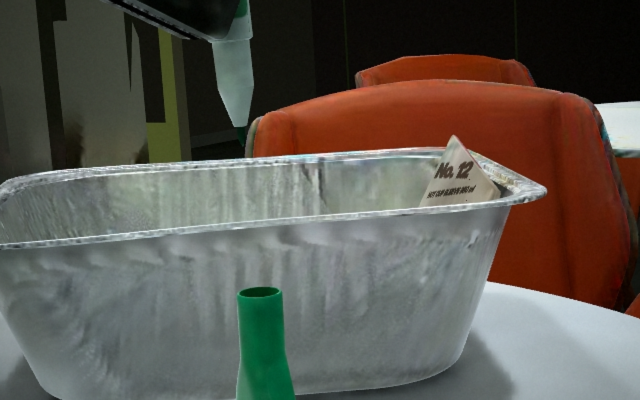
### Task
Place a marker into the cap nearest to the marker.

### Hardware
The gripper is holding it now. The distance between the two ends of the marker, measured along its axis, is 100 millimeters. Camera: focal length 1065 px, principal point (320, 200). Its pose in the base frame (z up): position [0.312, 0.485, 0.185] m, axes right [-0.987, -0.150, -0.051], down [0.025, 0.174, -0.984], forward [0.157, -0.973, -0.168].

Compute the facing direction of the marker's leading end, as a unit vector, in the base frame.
[-0.04, -0.05, -1.00]

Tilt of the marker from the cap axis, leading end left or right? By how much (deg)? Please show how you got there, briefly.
Leading end at (243, 147)
20 mm back along its center line: (232, 60)
If it were straight, that would be at (237, 60)
The difference has a component of 4.6 px left
At about 4.4 px/mm, that's 4.6 / 4.4 = 1.0 mm
Its tail end leans asin(1.0 / 20) = 3° that way, so its leading end points right
So: 3° right

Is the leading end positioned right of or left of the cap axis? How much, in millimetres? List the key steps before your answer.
Leading end at (243, 147), cap at (259, 292)
Gap along the axis ≈ 33.9 mm
Pushed straight in, it lands at (252, 289)
Its miss has a component of 6.9 px left
Scale that way ≈ 4.26 px/mm
Offset = 6.9 / 4.26 = 1.6 mm
So: 1.6 mm left

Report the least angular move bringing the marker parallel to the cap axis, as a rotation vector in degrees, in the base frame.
[3, -2, 0]

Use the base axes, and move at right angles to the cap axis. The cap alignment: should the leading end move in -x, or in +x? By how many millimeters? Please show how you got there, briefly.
Move right ≈ 1.6 mm, along [-0.97, -0.22, 0.00]
Move away from the camera ≈ -2.8 mm, along [0.22, -0.97, 0.00]
x: 1.6 × -0.97 + -2.8 × 0.22 = -2.2 mm
So: 2.2 mm -x

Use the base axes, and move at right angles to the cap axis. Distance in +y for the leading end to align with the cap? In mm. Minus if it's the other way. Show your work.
Move right ≈ 1.6 mm, along [-0.97, -0.22, 0.00]
Move away from the camera ≈ -2.8 mm, along [0.22, -0.97, 0.00]
y: 1.6 × -0.22 + -2.8 × -0.97 = 2.4 mm
So: 2.4
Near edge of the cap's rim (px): (259, 297)
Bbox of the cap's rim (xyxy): [239, 287, 279, 297]
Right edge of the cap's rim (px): (279, 290)
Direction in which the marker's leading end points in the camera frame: [0.10, 0.97, 0.21]
